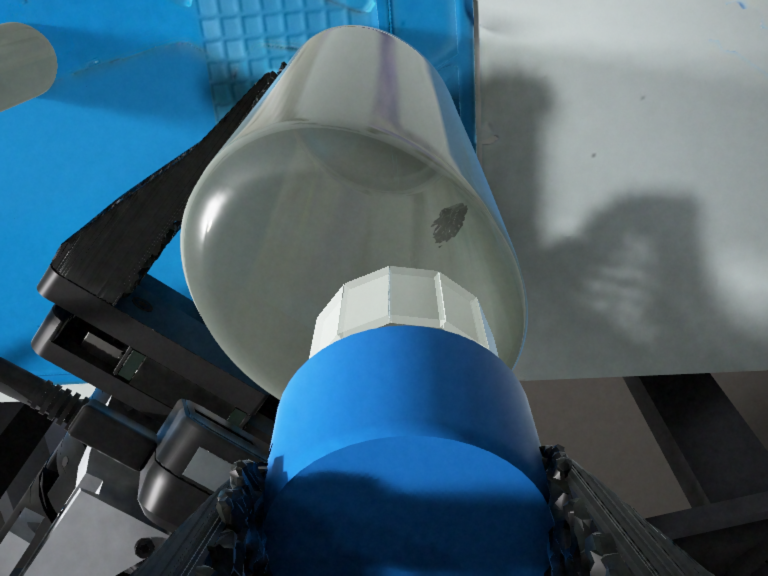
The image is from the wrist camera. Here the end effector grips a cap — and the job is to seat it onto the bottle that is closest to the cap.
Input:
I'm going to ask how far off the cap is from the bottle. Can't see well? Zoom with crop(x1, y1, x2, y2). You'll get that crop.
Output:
crop(190, 176, 590, 576)
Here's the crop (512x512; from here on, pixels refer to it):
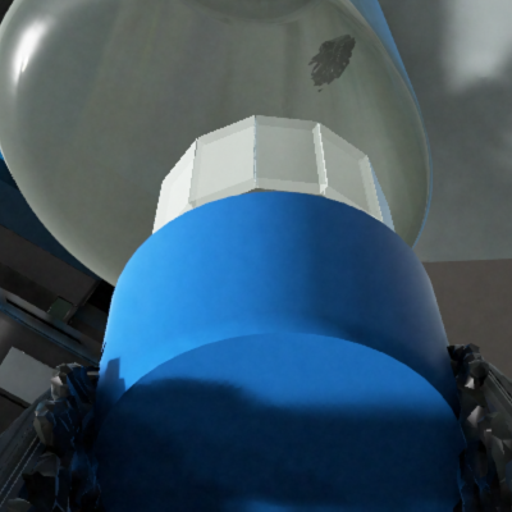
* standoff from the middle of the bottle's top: 7 mm
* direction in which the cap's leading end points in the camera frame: [-0.01, -0.49, 0.87]
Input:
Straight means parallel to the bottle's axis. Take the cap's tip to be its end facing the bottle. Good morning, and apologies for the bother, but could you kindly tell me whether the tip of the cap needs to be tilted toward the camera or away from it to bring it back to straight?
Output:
Away
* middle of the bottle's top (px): (274, 293)
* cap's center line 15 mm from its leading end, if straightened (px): (276, 420)
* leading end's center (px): (273, 330)
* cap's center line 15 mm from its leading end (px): (277, 427)
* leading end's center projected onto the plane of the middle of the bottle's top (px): (272, 294)
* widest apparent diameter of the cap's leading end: 328 px
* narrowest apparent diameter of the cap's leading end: 255 px
